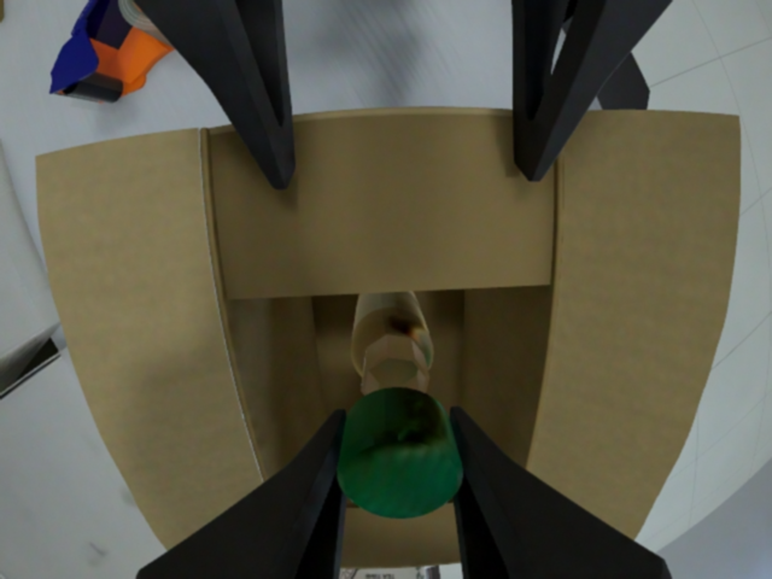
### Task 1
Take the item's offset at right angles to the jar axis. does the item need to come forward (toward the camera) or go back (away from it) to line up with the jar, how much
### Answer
back, 3.2 mm
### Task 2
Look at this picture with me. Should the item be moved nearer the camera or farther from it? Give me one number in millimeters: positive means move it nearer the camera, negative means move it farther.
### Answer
-3.2 mm
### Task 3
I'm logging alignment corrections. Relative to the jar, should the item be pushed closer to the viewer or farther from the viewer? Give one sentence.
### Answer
It should be pushed farther from the viewer.
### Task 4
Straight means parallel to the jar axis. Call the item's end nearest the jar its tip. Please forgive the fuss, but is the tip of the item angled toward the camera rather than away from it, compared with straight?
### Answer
No
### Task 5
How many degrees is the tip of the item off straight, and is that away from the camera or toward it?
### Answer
3°, away from the camera
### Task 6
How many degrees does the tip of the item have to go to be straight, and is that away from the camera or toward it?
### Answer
3°, toward the camera
